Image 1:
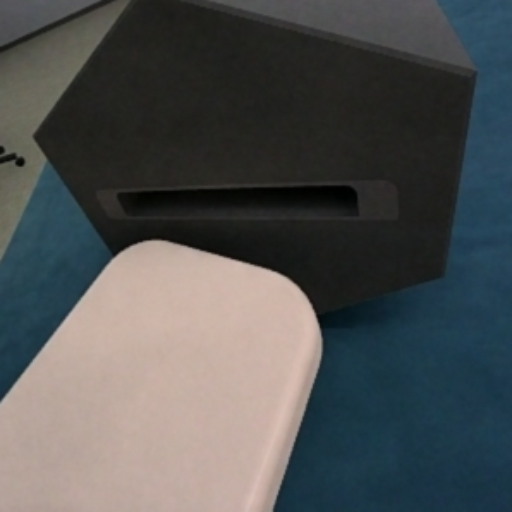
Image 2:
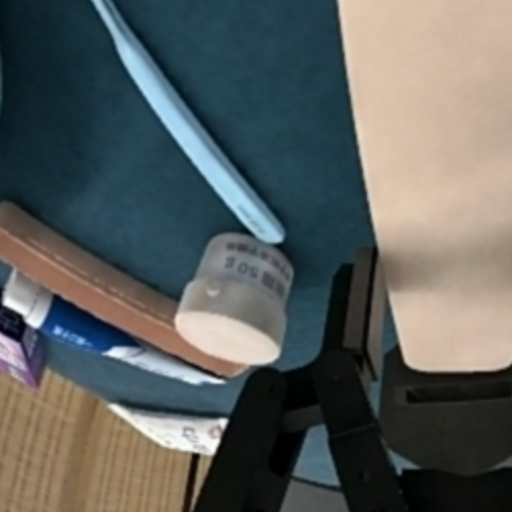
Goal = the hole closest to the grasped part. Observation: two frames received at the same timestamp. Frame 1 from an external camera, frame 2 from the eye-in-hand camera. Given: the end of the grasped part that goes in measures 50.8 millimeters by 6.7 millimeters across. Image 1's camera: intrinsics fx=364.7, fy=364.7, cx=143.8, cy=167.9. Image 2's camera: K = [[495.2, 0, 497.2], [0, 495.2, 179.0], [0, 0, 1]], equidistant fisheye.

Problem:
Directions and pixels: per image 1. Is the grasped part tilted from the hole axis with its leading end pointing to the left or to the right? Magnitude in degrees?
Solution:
15 deg right
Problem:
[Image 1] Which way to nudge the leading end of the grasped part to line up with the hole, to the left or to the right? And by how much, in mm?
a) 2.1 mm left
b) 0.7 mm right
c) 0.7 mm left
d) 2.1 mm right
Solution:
a
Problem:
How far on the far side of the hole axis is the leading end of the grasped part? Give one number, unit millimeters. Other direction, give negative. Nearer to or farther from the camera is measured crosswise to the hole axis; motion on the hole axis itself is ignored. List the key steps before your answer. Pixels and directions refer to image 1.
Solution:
Image 1: leading end at (216, 259), hole at (220, 202)
Image 2: leading end at (459, 366), hole at (458, 393)
Let g be the gap along the axis, d the offset away from image 1's camera, and s the offset to the right in image 1
s ≈ 2.1 mm
In image 1 it looks 12.7 mm out along the axis: 0.75 g + 0.66 d - 0.01 s = 12.7
In image 2 it looks 8.6 mm across the axis (right is positive): 0.86 d - 0.5 s = 8.6
Solving: g = 7.1 mm, d = 11.2 mm
Answer: 11.2
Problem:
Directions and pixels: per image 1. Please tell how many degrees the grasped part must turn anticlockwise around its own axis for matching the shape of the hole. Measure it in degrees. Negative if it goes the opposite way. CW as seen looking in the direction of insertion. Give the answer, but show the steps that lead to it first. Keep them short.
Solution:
Across its leading end, its midline runs from (154, 241) to (300, 282)
Matched to the hole, that would run from (153, 239) to (300, 285)
So it's rolled about 2° anticlockwise
Answer: -2
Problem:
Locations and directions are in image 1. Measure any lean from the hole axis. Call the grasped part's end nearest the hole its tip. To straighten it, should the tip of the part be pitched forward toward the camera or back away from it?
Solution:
The tip should be pitched back away from the camera.
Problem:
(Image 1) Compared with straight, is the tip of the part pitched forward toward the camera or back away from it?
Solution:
The tip is pitched forward toward the camera.
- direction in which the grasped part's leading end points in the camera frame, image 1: [0.55, -0.64, 0.53]
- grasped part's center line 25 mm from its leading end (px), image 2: (459, 345)
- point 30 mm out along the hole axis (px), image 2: (439, 370)
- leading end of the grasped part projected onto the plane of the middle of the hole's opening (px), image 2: (463, 371)
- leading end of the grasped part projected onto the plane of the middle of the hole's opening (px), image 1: (222, 234)
